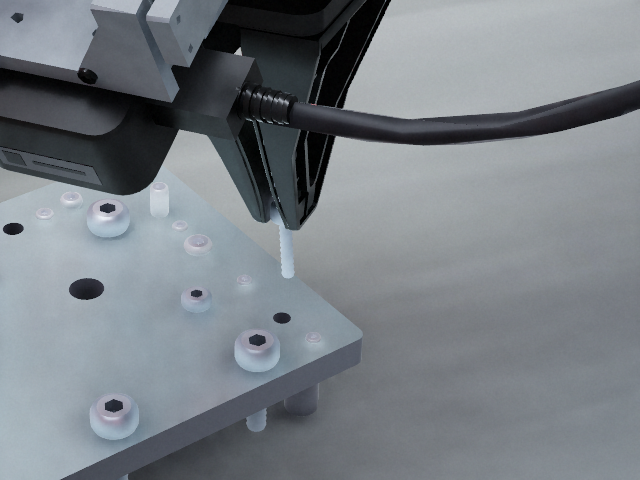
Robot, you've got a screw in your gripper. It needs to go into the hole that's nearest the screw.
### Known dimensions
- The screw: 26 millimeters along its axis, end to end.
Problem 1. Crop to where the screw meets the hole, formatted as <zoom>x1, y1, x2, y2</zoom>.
<zoom>220, 210, 350, 340</zoom>
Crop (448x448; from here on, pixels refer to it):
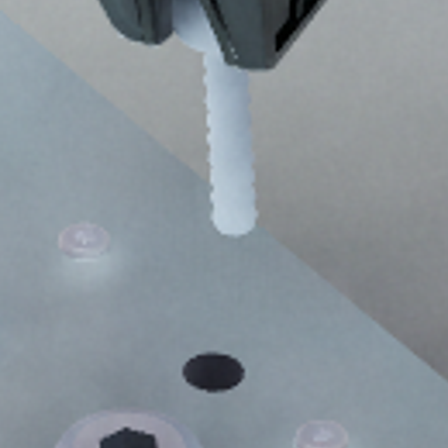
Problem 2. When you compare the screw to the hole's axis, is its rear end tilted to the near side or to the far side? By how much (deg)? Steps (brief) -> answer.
If it were straight, the screw would be seen about 52° from end-on
It's seen about 54° from end-on
Its rear end leans 54 - 52 = 2° to the far side, so its bottom points to the near side
Answer: 2° to the far side
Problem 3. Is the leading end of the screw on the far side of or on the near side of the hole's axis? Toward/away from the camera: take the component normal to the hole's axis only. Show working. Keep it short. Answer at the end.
Bottom at [235, 224], hole at [213, 372]
Gap along the axis ≈ 9.3 mm
Pushed straight in, it lands at [232, 314]
Its miss has a component of 58.2 px to the far side
Scale that way ≈ 7.73 px/mm
Offset = 58.2 / 7.73 = 7.5 mm
Answer: far side
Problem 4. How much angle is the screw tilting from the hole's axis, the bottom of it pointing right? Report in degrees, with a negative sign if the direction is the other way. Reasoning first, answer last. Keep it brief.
Bottom at [235, 224]
10 mm back along its center line: [229, 123]
If it were straight, that would be at [237, 125]
The difference has a component of 8.1 px left
At about 12.51 px/mm, that's 8.1 / 12.51 = 0.6 mm
Its rear end leans asin(0.6 / 10) = 3° that way, so its bottom points right
Answer: 3
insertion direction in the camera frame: [-0.03, 0.80, 0.60]
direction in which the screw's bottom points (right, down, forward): [0.03, 0.82, 0.57]
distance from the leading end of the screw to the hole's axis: 7.7 mm
